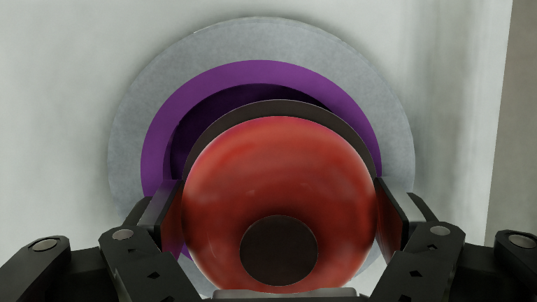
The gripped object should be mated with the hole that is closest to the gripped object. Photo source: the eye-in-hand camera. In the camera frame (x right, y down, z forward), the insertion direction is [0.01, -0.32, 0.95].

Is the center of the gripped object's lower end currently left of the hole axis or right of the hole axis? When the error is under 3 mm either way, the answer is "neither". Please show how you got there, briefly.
Leading end at (279, 190), hole at (260, 178)
Gap along the axis ≈ 3.2 mm
Pushed straight in, it lands at (279, 187)
Its miss has a component of 18.7 px right
Scale that way ≈ 2.66 px/mm
Offset = 18.7 / 2.66 = 7.0 mm
Answer: right
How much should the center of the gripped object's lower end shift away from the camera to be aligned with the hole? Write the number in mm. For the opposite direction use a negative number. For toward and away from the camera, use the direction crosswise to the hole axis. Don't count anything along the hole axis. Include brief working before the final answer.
Leading end at (279, 190), hole at (260, 178)
Gap along the axis ≈ 3.2 mm
Pushed straight in, it lands at (279, 187)
Its miss has a component of 8.6 px away from the camera
Scale that way ≈ 2.45 px/mm
Offset = 8.6 / 2.45 = 3.5 mm
Answer: -3.5
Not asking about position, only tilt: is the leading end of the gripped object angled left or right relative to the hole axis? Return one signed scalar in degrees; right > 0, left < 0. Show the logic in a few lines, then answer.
Leading end at (279, 190)
30 mm back along its center line: (281, 229)
If it were straight, that would be at (280, 229)
The difference has a component of 0.8 px right
At about 3.21 px/mm, that's 0.8 / 3.21 = 0.2 mm
Its back end leans asin(0.2 / 30) = 0° that way
Answer: 0
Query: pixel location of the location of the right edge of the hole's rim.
(359, 180)
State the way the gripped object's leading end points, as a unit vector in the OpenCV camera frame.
[0.00, -0.32, 0.95]
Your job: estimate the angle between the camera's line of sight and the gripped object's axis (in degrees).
24 deg
